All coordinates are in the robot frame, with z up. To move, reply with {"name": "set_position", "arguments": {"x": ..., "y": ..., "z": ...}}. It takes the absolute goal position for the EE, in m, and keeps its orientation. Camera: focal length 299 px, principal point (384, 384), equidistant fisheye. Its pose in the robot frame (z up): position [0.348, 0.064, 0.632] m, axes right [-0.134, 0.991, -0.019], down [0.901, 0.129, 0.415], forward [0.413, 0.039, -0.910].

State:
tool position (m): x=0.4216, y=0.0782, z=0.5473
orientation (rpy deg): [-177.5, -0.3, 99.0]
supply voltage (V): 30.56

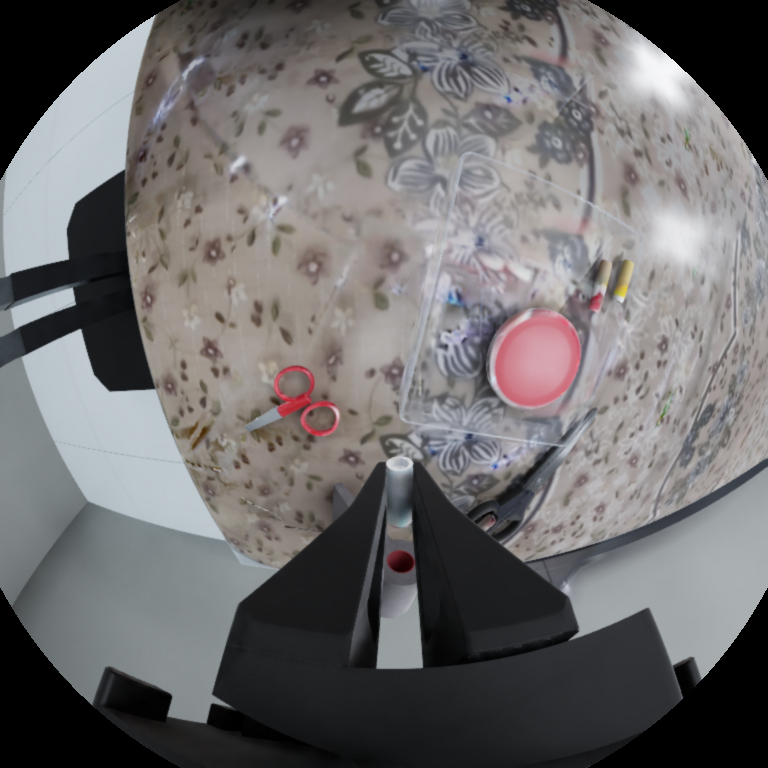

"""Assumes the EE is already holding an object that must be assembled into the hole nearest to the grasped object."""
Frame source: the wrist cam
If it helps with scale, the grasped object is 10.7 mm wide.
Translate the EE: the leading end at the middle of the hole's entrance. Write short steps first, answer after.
Now at x=0.4216, y=0.0782, z=0.5473
Move by x=0.0237, y=0.0047, z=0.0051
x: 0.4216 + 0.0237 = 0.4453
y: 0.0782 + 0.0047 = 0.0829
z: 0.5473 + 0.0051 = 0.5524
Final answer: {"name": "set_position", "arguments": {"x": 0.4453, "y": 0.0829, "z": 0.5524}}
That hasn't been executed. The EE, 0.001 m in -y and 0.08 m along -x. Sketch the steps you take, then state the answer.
Now at x=0.4216, y=0.0782, z=0.5473
Move by x=-0.0800, y=-0.0010, z=0.0000
x: 0.4216 - 0.0800 = 0.3416
y: 0.0782 - 0.0010 = 0.0772
z: 0.5473 + 0.0000 = 0.5473
Final answer: {"name": "set_position", "arguments": {"x": 0.3416, "y": 0.0772, "z": 0.5473}}
